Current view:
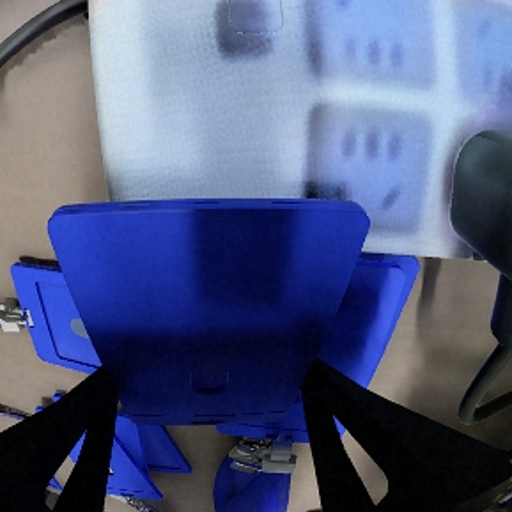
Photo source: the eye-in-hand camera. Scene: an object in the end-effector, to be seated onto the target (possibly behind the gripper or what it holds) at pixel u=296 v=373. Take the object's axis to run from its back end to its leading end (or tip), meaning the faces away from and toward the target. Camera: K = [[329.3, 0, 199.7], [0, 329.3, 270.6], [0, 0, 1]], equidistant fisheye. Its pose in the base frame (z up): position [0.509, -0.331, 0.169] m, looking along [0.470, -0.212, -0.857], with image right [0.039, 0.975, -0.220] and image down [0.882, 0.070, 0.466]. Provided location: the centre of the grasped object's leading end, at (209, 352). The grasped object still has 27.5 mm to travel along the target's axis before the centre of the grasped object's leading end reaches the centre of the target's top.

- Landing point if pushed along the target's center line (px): (223, 304)
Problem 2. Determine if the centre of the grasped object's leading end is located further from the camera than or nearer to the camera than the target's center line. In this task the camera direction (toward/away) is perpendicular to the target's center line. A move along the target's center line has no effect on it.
Nearer
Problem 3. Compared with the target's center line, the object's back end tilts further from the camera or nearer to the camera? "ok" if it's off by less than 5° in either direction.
Further
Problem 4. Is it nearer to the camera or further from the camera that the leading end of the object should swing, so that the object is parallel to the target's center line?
Further
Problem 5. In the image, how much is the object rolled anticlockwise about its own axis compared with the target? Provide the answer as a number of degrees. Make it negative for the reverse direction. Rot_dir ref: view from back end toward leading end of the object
-2
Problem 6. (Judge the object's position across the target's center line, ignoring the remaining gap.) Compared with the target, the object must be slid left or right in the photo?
Right
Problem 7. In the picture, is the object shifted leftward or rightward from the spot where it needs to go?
It's shifted leftward.
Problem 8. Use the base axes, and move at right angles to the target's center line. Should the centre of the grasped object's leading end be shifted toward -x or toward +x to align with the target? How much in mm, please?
+x, 33 mm
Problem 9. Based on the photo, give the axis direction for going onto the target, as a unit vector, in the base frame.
[0.00, 0.00, -1.00]
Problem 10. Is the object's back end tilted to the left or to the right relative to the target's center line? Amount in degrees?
Right, 13°
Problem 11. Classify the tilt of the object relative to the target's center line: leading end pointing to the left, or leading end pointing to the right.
Left
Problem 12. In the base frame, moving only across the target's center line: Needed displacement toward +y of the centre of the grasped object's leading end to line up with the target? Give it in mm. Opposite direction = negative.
32
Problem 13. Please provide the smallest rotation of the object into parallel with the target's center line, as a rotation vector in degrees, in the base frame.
[13, -15, 0]
